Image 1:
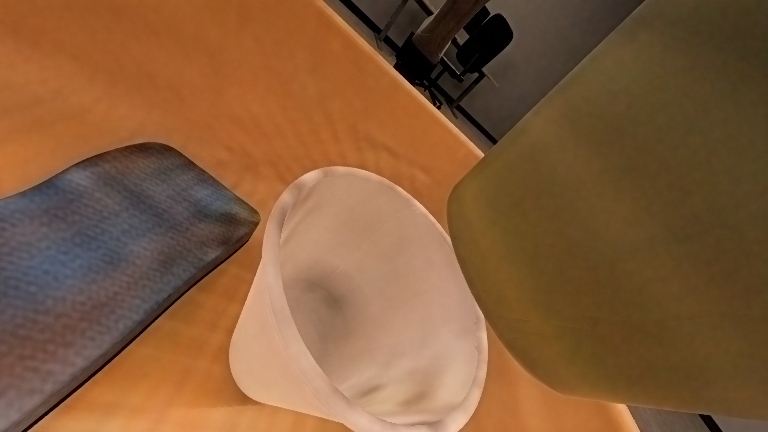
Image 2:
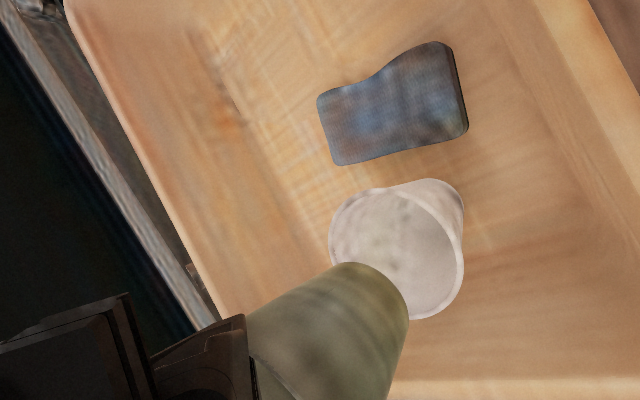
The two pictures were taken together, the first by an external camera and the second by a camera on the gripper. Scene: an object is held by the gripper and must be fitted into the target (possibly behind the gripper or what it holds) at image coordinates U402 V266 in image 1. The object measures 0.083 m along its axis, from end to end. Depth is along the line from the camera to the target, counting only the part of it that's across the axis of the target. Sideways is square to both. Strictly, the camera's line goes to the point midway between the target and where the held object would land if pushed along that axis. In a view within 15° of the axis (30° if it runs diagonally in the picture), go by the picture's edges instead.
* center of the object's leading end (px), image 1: (508, 271)
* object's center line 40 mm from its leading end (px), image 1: (734, 185)
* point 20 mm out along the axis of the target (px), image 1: (448, 236)
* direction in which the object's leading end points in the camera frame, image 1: [-0.64, 0.49, 0.59]
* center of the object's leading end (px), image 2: (365, 301)
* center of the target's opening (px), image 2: (386, 257)
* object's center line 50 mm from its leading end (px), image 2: (313, 364)
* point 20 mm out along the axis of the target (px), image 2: (373, 271)
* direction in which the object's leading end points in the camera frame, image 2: [0.58, -0.33, 0.75]
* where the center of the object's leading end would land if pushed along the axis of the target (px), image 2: (384, 279)
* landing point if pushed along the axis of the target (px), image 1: (432, 306)
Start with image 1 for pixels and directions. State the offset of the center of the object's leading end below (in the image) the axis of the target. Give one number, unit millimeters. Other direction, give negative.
+16
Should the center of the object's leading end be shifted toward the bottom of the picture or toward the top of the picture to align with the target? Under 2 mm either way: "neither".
up
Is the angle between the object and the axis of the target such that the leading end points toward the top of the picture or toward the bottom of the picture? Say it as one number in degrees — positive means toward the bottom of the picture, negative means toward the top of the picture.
-3.7
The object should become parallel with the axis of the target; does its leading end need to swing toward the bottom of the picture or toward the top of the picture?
down
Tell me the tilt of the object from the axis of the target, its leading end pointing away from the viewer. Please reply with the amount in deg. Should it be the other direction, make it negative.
+0.7
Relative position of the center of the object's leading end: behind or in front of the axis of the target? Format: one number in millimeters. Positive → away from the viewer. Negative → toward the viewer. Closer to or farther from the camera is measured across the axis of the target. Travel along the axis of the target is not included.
+4
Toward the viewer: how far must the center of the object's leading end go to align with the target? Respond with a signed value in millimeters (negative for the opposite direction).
+4
